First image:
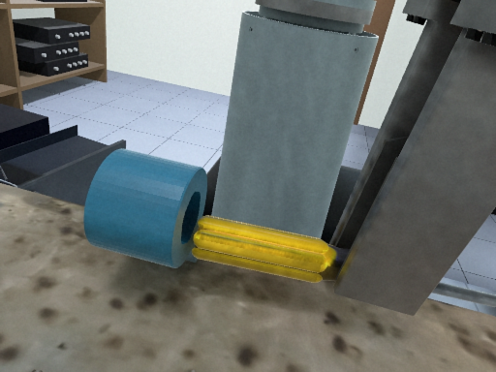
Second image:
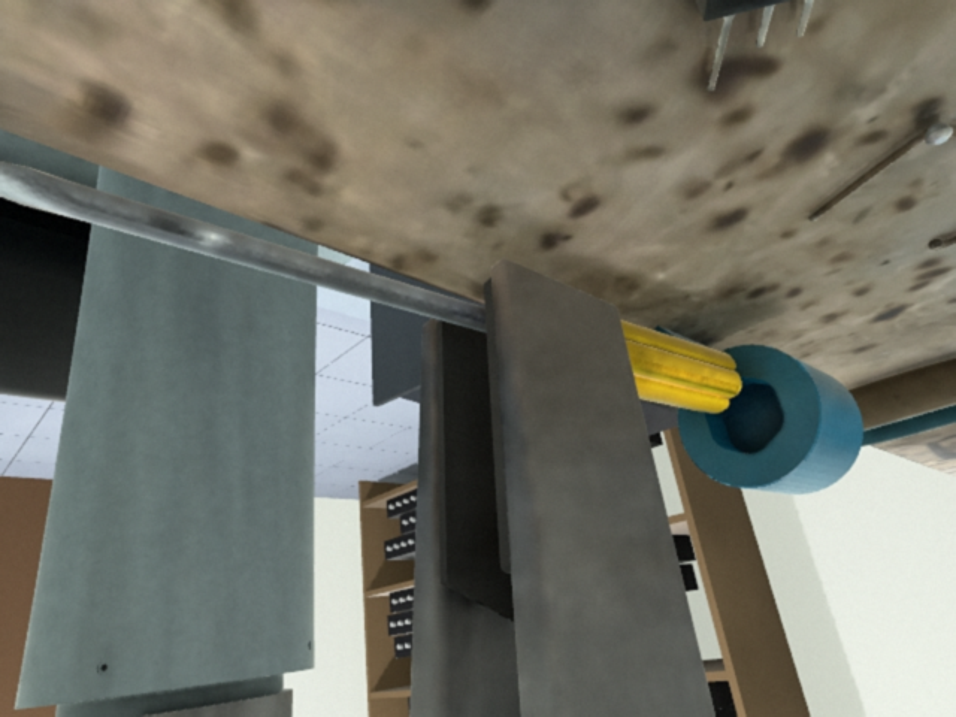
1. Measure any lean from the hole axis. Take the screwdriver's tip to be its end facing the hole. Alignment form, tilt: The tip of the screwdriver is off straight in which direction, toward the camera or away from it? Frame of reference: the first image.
The tip is off straight by 6.2° toward the camera.
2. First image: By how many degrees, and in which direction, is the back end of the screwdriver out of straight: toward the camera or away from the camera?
6.2°, away from the camera
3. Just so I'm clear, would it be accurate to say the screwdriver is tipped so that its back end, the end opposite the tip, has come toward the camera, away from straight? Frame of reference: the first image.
No
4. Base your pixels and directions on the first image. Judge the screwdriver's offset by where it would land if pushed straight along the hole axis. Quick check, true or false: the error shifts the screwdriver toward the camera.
False
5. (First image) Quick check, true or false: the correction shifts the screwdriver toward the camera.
True
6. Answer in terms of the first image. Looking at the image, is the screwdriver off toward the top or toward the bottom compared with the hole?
It's off toward the bottom of the image.
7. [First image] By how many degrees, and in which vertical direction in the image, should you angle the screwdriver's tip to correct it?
2.4° up
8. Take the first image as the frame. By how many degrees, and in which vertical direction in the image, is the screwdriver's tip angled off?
2.4° down
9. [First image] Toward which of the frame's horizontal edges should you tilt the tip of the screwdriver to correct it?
Toward the top edge
